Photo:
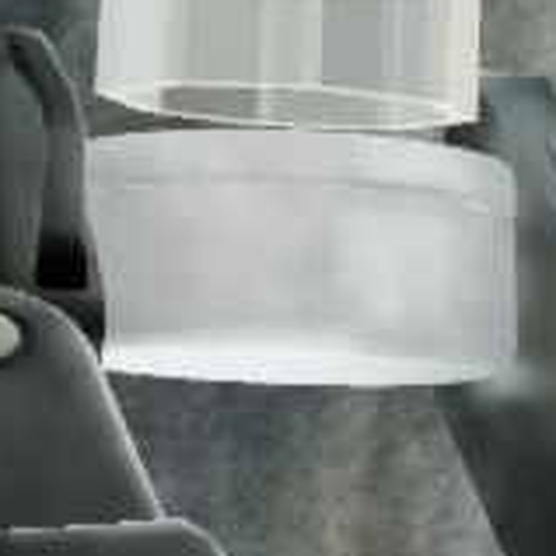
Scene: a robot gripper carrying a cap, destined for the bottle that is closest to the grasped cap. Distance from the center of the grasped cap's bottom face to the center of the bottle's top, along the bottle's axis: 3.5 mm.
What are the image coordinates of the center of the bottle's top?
(287,107)
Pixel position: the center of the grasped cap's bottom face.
(277,167)
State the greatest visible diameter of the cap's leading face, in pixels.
468 px
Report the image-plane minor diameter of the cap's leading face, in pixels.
71 px
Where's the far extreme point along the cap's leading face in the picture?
(277,199)
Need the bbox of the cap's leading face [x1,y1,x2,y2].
[46, 128, 514, 199]
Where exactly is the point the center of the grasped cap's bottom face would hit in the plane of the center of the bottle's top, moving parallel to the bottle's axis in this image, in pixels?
(280,110)
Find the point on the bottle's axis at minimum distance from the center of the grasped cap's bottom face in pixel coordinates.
(284,164)
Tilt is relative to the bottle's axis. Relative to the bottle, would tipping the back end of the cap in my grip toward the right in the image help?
No
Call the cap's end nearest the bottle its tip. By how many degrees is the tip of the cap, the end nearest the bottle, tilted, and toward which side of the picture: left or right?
2° to the left
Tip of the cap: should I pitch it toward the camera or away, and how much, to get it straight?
Toward, 3°
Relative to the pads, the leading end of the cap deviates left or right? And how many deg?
Right, 1°
